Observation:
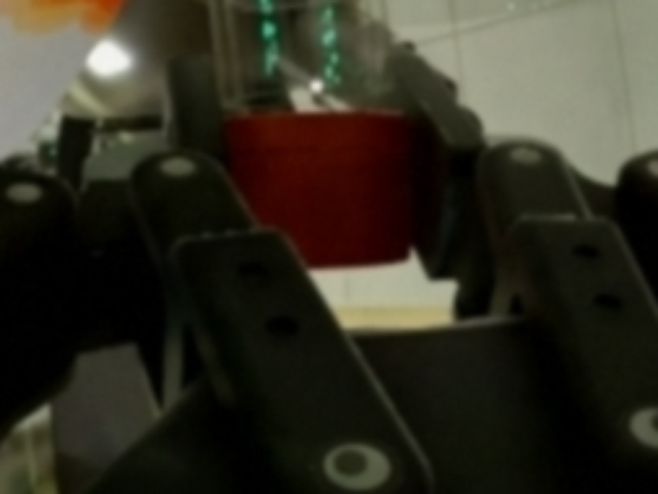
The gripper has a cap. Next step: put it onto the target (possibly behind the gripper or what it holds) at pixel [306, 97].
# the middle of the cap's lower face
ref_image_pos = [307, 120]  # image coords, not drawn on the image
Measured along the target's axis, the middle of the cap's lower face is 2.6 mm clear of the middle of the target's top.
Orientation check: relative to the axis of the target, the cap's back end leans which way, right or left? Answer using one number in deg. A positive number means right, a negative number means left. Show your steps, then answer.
Leading end at [307, 120]
20 mm back along its center line: [310, 248]
If it were straight, that would be at [318, 248]
The difference has a component of 8.8 px left
At about 6.5 px/mm, that's 8.8 / 6.5 = 1.4 mm
Its back end leans asin(1.4 / 20) = 4° that way, so its leading end points right
Final answer: -4
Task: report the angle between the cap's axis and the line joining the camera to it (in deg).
85
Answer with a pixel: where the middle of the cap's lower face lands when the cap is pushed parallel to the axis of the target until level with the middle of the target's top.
[306, 104]
